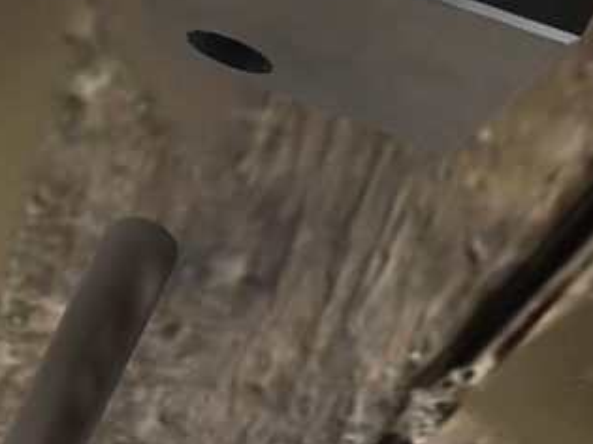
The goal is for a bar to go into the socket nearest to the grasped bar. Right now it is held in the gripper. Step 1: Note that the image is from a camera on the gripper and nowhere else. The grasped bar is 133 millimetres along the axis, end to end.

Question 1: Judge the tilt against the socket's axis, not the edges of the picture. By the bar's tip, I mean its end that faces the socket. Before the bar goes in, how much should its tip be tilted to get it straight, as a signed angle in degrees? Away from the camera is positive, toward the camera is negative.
-7°
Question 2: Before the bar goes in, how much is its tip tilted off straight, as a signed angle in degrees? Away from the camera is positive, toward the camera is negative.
+7°
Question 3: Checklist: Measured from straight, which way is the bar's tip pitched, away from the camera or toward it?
The tip is pitched 7° away from the camera.
